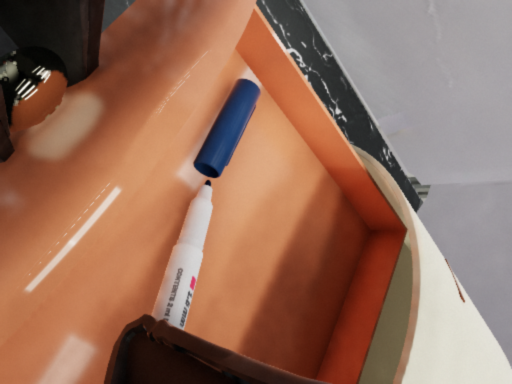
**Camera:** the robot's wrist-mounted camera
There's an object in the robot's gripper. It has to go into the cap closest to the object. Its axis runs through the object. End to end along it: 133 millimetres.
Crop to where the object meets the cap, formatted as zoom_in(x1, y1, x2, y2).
zoom_in(150, 140, 260, 250)
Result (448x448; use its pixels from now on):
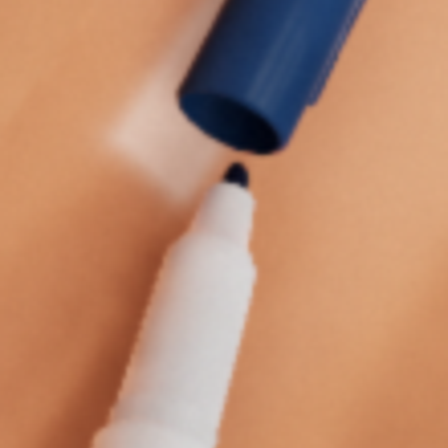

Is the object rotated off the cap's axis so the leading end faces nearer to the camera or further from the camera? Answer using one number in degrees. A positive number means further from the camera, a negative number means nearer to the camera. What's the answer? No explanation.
21

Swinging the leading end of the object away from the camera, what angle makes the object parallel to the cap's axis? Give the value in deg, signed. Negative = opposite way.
-21

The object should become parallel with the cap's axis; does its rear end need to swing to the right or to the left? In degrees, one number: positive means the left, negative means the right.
7

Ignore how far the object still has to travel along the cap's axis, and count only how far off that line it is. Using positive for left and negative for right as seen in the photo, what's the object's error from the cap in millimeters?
-2.5 mm

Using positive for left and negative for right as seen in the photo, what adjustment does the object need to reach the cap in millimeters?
+2.5 mm

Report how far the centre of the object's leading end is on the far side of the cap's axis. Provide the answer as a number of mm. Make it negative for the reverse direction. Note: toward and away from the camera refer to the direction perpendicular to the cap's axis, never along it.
1.6

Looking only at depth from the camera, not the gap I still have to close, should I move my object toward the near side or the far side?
Toward the near side.

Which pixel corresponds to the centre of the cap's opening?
(230, 123)

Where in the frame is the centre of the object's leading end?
(240, 164)

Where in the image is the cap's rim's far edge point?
(220, 142)

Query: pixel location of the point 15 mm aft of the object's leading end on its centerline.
(204, 288)

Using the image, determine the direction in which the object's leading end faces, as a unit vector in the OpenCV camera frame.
[0.13, -0.72, 0.68]

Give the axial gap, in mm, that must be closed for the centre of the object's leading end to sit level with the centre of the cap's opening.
2.6 mm

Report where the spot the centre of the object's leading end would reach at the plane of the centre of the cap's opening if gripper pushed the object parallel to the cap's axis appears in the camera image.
(251, 141)
